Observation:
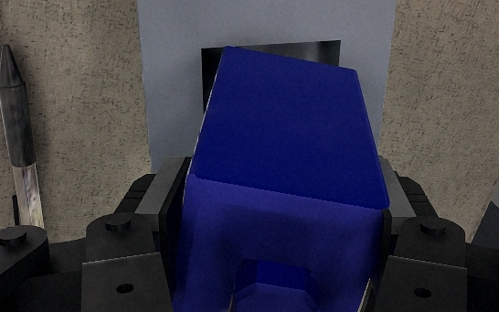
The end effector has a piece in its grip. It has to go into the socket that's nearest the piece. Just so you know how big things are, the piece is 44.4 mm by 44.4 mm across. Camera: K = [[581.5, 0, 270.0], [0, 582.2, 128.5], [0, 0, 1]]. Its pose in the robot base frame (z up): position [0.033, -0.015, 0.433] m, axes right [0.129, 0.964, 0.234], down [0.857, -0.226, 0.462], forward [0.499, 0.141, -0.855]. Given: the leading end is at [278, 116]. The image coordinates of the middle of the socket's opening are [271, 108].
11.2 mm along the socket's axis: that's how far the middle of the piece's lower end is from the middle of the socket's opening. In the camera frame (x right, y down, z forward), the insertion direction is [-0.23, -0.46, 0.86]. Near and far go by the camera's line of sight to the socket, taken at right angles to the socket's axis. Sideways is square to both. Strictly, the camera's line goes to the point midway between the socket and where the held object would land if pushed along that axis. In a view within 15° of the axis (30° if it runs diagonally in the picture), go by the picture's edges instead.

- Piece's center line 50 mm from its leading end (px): [274, 201]
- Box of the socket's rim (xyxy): [200, 39, 341, 173]
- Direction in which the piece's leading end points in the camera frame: [0.03, -0.47, 0.88]
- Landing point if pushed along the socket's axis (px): [270, 102]
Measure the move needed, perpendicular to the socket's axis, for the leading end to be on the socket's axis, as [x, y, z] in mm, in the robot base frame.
[2.5, -0.3, 0.0]
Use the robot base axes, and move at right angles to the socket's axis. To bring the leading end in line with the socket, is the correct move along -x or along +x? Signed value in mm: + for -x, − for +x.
-2.5
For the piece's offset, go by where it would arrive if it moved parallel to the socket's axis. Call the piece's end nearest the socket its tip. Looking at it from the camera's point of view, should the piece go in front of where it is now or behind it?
behind
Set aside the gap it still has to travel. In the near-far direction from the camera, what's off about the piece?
It's too near the camera.
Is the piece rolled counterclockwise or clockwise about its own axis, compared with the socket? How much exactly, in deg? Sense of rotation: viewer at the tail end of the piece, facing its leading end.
Clockwise, 9.4°
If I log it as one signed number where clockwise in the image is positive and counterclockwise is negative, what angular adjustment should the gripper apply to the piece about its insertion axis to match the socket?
-9.4°
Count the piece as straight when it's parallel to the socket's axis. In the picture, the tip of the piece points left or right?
right
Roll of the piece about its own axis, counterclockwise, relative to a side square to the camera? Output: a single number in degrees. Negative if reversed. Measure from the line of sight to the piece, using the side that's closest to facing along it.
-8.9
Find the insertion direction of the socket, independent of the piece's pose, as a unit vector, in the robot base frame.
[0.00, 0.00, -1.00]
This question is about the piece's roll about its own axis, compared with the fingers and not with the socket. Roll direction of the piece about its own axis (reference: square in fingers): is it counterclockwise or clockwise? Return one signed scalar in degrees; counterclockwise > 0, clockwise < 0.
-10.6
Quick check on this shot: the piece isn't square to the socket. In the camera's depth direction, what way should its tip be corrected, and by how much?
Toward the camera, 6.8°
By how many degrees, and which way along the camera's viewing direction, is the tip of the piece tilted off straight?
6.8° away from the camera
